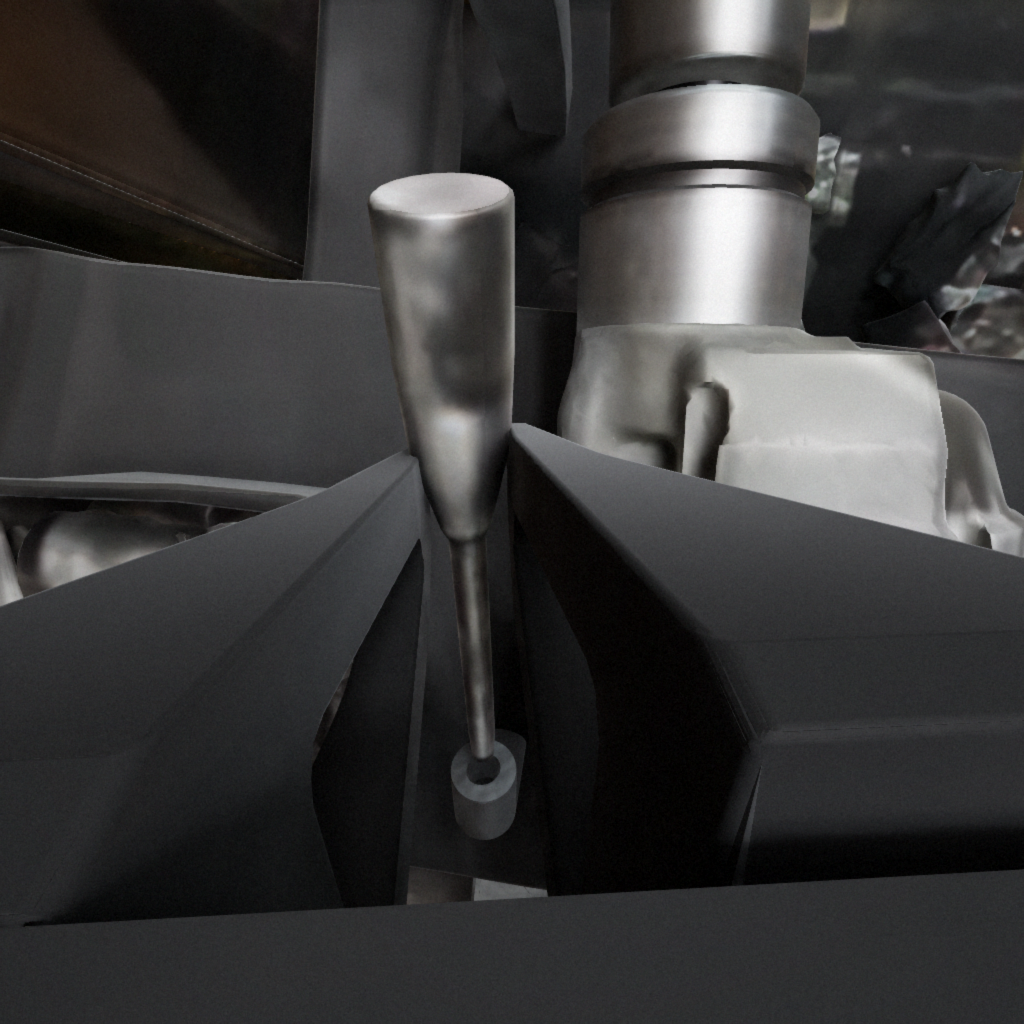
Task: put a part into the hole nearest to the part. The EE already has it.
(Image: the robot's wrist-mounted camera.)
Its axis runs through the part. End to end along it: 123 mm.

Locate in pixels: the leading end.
(483, 753)
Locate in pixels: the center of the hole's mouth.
(483, 769)
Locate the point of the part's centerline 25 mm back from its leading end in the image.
(479, 698)
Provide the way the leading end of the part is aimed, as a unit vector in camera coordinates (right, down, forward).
[0.00, 0.71, 0.70]
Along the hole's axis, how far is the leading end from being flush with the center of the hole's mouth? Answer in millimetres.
1.3 mm
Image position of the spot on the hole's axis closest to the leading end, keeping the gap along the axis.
(483, 766)
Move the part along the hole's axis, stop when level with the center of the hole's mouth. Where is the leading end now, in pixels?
(483, 756)
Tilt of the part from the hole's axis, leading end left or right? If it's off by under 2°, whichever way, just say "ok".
ok
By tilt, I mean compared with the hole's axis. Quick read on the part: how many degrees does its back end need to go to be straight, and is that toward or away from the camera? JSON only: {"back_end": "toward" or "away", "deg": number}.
{"back_end": "away", "deg": 3}
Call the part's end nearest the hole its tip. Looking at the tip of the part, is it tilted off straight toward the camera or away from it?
Away
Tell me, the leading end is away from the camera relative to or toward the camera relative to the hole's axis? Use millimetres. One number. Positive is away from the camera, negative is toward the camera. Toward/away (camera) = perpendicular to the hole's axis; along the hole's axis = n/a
3.0
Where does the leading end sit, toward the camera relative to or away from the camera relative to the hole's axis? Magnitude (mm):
3.0 mm away
